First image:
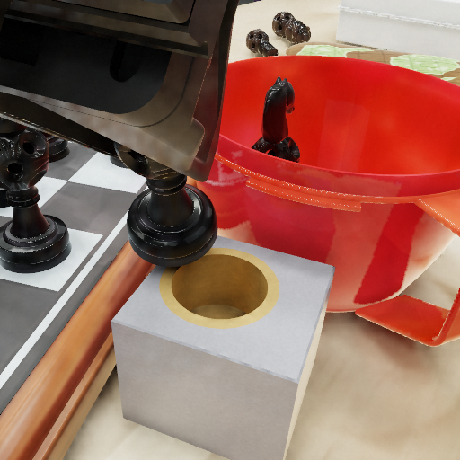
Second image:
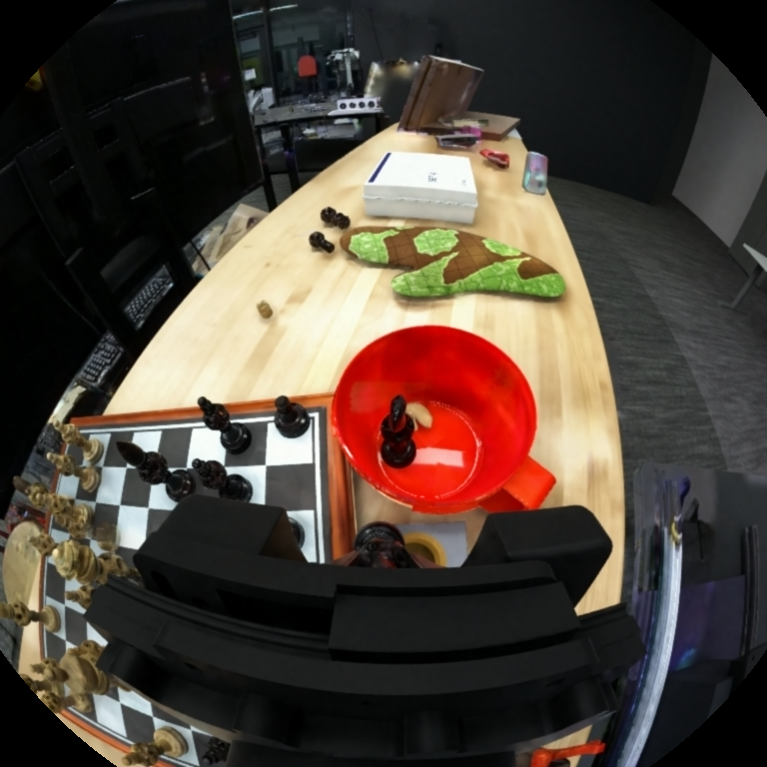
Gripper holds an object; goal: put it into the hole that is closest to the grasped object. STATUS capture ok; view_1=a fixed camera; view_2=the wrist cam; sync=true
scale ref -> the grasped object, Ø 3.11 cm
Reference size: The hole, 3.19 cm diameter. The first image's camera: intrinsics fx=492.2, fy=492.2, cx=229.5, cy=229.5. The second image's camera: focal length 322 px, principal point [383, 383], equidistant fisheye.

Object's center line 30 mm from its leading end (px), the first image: [164, 169]
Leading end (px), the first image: [173, 230]

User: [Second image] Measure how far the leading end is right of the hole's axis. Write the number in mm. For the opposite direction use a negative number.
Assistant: -21.8

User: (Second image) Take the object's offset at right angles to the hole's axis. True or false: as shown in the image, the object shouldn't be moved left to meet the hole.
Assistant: True
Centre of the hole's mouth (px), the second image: [415, 562]

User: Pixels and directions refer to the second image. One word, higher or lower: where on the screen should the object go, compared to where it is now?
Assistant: lower

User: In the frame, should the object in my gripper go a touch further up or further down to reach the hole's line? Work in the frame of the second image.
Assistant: down
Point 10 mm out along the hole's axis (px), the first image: [221, 260]
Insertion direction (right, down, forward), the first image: [-0.05, 0.82, 0.58]
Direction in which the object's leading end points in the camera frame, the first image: [-0.01, 0.60, 0.80]
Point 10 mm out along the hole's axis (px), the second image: [416, 561]
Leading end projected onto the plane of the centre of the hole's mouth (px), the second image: [379, 547]
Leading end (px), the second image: [379, 545]
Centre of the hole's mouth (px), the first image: [219, 284]

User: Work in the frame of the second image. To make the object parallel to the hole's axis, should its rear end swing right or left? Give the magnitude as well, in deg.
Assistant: Left, 4.0 degrees

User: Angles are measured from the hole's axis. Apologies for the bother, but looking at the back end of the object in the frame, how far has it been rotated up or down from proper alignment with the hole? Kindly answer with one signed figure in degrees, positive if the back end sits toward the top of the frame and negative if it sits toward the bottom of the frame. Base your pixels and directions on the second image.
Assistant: -17.6°
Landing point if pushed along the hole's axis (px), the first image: [173, 250]
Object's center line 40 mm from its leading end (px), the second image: [382, 561]
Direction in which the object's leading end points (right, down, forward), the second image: [-0.05, 0.30, 0.95]

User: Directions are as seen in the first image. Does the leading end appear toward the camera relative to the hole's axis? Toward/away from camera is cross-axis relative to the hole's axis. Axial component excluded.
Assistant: No

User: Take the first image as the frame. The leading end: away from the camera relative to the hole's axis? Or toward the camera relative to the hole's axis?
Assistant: Away

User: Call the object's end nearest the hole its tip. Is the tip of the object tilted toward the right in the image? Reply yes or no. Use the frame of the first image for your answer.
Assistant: yes

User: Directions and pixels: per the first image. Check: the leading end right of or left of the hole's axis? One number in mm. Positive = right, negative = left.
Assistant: -16.0

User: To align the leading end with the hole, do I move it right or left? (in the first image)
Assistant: Right
